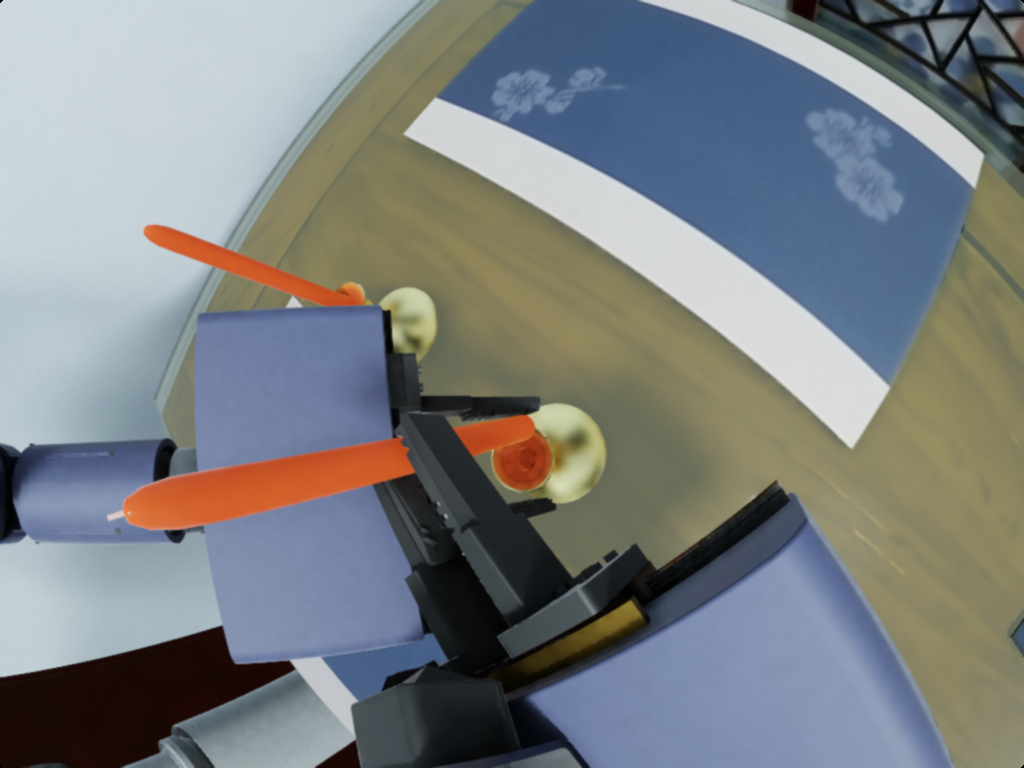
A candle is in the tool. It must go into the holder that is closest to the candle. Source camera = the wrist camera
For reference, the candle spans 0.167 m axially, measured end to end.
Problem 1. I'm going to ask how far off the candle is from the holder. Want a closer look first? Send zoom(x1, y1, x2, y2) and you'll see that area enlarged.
zoom(420, 310, 650, 540)
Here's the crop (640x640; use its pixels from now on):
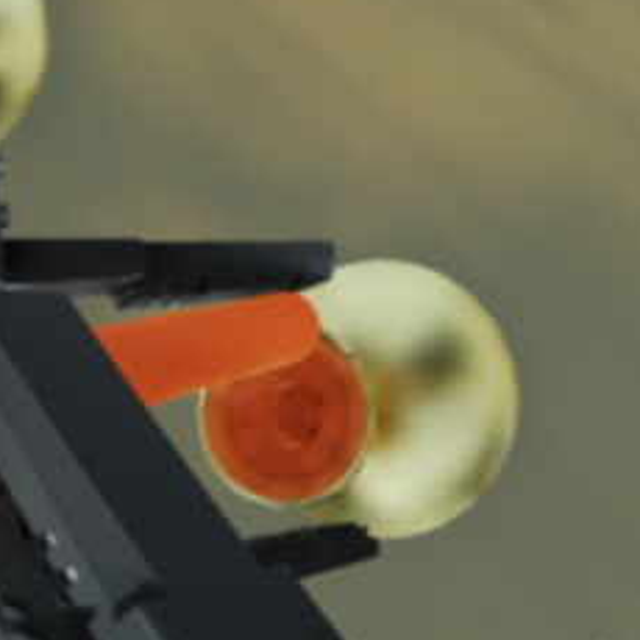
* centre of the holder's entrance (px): (282, 415)
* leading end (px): (290, 326)
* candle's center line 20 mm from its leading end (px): (233, 340)
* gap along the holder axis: 25 mm
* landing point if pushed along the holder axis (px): (334, 328)

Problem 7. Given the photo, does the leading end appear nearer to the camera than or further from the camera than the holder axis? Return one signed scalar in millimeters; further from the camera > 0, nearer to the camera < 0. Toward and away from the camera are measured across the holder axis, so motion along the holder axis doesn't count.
-11

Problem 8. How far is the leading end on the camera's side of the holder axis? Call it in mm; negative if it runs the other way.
+11

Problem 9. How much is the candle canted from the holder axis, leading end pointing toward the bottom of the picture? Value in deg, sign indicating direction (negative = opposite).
-6

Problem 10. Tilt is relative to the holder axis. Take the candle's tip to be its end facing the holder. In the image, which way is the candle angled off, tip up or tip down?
Tip up

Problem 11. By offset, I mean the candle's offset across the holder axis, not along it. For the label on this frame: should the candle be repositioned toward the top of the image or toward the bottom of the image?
Bottom

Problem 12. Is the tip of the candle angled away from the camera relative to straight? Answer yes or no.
no

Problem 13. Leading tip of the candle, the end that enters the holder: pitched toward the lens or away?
Toward the lens
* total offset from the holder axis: 19 mm
